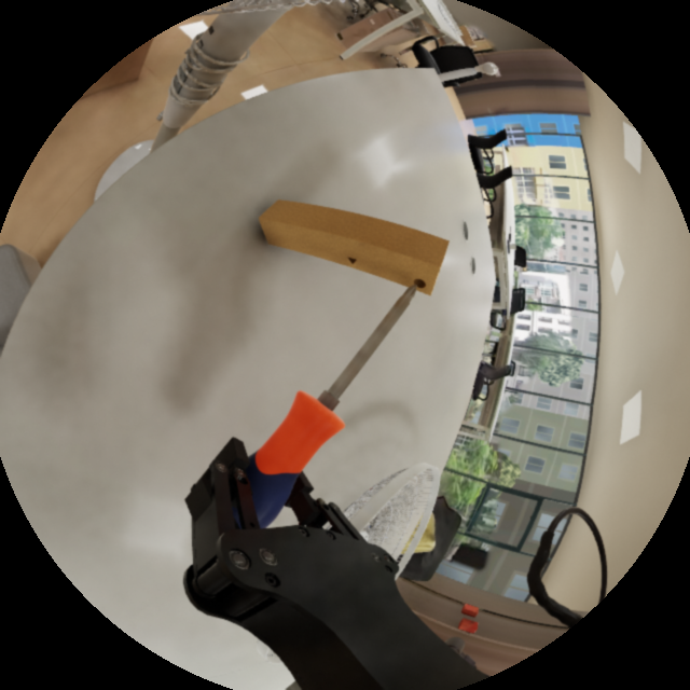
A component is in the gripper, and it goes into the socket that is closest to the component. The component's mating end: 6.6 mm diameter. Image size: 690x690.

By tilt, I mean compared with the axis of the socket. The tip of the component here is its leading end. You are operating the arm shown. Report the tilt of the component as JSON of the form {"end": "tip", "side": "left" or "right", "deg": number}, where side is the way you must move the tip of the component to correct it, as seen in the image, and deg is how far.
{"end": "tip", "side": "left", "deg": 11}
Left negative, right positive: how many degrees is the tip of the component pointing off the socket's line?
11°
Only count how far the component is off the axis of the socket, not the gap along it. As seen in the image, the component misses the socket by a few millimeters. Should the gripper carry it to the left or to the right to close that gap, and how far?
To the right, 2 mm
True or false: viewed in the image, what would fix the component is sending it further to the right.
True
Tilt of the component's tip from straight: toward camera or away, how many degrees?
Toward, 8°
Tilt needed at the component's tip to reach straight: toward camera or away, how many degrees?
Away, 8°
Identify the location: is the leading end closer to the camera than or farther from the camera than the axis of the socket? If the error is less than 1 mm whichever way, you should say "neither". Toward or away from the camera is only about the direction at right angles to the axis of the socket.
Closer
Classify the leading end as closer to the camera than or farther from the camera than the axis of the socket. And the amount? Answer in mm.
Closer, 2 mm
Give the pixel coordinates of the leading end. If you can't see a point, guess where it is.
[415, 285]
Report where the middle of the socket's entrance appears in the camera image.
[419, 283]
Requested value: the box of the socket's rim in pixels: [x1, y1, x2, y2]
[413, 278, 425, 288]
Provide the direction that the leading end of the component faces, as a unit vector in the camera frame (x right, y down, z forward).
[0.61, -0.77, 0.18]
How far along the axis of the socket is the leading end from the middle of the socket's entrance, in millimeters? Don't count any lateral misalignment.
4 mm
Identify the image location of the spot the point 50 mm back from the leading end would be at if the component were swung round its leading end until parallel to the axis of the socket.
[381, 360]
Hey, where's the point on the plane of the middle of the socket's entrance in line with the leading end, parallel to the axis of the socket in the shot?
[418, 280]
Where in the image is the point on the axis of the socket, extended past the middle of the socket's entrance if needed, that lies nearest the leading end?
[417, 288]
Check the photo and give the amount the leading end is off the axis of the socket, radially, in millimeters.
3 mm
